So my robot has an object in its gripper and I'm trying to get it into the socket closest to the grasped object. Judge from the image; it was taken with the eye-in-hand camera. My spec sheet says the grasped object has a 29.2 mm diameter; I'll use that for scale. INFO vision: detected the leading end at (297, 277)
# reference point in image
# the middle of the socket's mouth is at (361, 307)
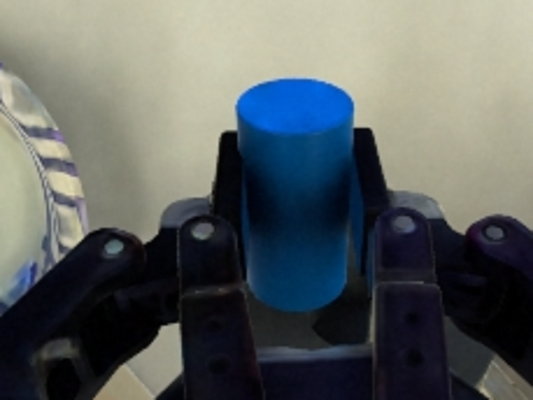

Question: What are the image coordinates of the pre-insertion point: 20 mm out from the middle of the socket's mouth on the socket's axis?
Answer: (364, 267)

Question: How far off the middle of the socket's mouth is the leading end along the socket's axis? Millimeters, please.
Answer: 16.5 mm

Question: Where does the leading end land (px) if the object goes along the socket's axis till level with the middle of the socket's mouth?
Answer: (297, 309)

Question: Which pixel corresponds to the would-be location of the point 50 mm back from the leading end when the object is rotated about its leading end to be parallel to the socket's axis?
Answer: (293, 148)

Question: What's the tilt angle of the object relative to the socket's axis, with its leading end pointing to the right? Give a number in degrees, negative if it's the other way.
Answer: 0

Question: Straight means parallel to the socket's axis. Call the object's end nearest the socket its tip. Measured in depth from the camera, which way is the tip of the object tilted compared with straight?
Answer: Toward the camera

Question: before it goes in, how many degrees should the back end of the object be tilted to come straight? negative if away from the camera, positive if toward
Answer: +6°

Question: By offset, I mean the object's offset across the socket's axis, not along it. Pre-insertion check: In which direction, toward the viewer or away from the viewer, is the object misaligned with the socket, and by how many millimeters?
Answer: Toward the viewer, 1.5 mm
